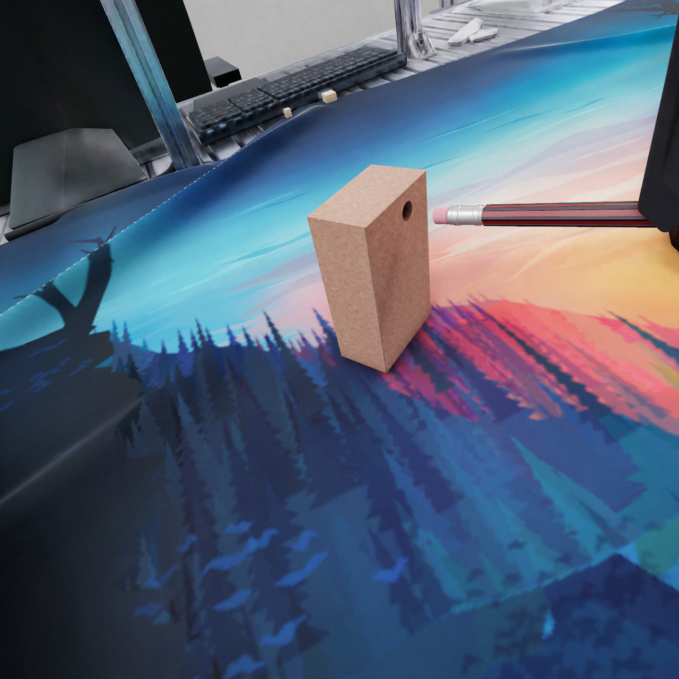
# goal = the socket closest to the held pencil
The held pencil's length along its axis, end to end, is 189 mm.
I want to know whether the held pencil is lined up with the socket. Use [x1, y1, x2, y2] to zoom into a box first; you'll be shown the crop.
[360, 140, 500, 280]
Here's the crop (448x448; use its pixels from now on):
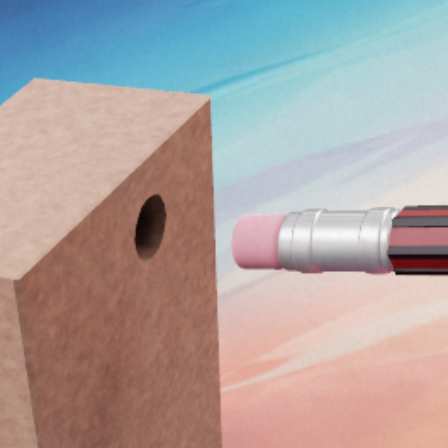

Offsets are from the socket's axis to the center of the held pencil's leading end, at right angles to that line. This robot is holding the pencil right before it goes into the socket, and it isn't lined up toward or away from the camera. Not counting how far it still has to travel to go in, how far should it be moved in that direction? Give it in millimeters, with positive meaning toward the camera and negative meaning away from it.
-3.1 mm

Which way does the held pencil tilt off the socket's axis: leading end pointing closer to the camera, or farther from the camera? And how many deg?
farther, 5°

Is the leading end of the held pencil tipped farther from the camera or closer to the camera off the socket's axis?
farther

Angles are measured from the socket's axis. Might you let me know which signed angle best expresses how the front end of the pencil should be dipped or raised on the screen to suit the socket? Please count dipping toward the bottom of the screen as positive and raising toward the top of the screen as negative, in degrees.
-8°

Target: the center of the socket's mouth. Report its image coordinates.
[150, 227]

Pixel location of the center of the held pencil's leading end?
[241, 241]

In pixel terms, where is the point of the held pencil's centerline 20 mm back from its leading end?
[384, 240]

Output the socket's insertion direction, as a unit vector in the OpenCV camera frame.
[-0.81, -0.29, 0.51]

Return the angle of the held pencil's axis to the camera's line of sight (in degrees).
63°

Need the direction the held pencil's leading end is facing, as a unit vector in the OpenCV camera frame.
[-0.77, -0.17, 0.61]

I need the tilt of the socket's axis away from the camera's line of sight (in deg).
64°

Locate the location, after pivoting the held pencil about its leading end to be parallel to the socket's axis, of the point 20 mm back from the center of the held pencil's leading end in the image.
[385, 264]

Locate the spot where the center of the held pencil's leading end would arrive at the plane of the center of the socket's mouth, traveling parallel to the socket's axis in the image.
[140, 226]

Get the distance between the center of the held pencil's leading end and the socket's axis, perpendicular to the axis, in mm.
3.1 mm
